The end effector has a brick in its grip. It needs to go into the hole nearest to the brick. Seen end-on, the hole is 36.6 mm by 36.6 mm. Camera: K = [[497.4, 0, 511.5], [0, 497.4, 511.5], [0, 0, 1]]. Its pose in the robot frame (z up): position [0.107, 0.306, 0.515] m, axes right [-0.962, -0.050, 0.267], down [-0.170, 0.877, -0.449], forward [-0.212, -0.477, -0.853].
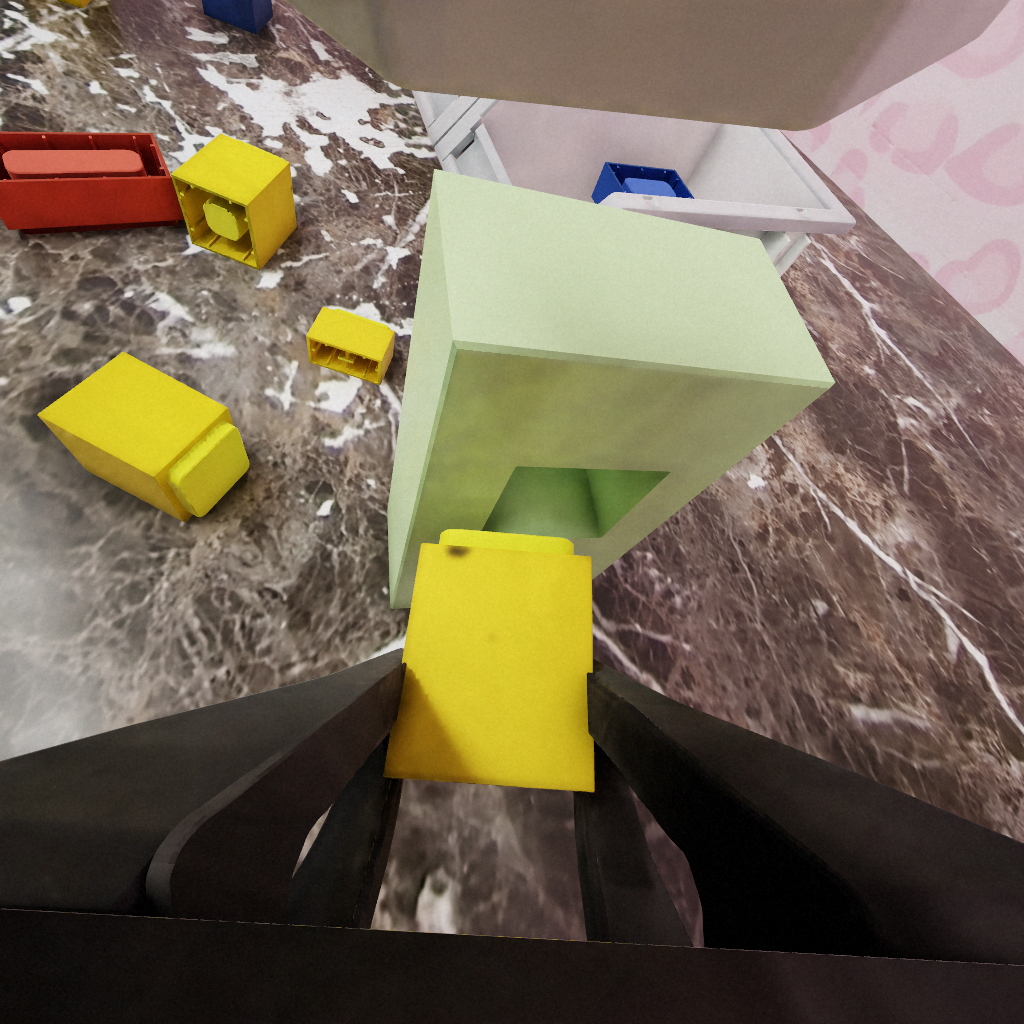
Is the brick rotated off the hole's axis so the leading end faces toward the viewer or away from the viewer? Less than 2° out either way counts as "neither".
Away
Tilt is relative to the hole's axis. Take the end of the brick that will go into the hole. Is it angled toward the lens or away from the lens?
Away from the lens
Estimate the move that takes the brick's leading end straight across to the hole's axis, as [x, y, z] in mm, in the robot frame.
[-17.6, -3.4, -2.3]
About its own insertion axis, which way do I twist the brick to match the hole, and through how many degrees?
Clockwise, through 12.9 degrees.
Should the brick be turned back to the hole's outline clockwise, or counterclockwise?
clockwise
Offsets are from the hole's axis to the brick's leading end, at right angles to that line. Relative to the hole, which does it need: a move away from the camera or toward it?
away
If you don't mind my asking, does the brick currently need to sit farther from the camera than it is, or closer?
farther
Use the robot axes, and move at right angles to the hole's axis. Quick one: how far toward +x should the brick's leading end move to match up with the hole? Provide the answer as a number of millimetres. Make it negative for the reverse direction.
-17.6
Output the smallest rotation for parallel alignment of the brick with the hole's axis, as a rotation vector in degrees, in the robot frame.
[1, 0, 12]
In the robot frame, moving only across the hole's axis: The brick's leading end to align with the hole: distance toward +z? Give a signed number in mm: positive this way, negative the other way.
-2.3
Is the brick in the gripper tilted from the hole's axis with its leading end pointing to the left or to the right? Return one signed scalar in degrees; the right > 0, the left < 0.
11.0
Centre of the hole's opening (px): (566, 508)
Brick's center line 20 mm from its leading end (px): (497, 651)
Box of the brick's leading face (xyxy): [439, 526, 576, 584]
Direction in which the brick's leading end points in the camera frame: [0.06, -0.88, 0.47]
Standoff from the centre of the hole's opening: 13.5 mm
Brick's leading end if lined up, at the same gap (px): (576, 560)
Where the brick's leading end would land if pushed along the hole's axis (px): (497, 503)
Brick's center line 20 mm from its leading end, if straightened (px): (517, 651)
